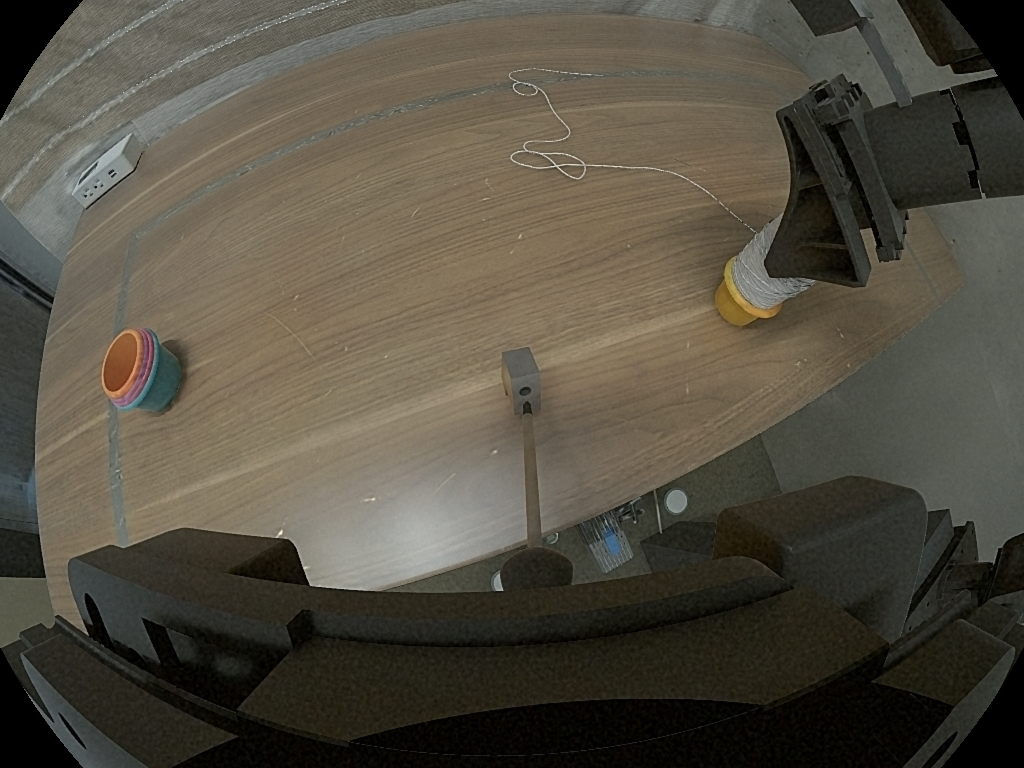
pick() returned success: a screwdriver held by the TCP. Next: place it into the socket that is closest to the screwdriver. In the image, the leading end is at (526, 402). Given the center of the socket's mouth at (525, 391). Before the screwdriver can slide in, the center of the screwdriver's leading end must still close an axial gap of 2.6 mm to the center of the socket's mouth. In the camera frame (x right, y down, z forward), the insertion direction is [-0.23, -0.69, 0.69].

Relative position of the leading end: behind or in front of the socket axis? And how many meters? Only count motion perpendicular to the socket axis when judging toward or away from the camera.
0.0064 m behind
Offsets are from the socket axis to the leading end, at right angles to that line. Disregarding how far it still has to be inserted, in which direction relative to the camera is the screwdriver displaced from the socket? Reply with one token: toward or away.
away
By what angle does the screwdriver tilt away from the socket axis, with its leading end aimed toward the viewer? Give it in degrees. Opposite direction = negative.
-13
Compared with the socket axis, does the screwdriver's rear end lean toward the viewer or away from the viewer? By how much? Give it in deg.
13° toward
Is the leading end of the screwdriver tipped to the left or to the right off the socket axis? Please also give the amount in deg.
10° right
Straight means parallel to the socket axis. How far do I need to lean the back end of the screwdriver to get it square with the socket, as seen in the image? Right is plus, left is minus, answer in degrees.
10°
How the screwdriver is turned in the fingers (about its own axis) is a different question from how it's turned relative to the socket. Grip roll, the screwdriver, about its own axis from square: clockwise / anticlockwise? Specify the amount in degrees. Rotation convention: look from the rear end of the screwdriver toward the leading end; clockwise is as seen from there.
Unclear from this view: probably between 26° clockwise and 8° anticlockwise. I'd look again from closer, or from another side.
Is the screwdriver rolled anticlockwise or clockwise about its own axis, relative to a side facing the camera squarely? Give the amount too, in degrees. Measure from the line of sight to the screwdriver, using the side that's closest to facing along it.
Hard to tell from this view: somewhere between 15° clockwise and 19° anticlockwise. A closer look or another angle would help.
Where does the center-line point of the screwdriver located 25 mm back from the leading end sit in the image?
(528, 430)
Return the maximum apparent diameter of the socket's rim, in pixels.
11
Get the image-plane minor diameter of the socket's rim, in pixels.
8
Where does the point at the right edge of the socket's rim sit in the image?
(530, 389)
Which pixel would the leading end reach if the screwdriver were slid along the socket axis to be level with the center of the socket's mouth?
(525, 398)
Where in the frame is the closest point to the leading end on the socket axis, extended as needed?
(526, 394)
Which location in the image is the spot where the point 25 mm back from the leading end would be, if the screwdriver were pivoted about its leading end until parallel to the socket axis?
(538, 434)
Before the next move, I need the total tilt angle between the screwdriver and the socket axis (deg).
17
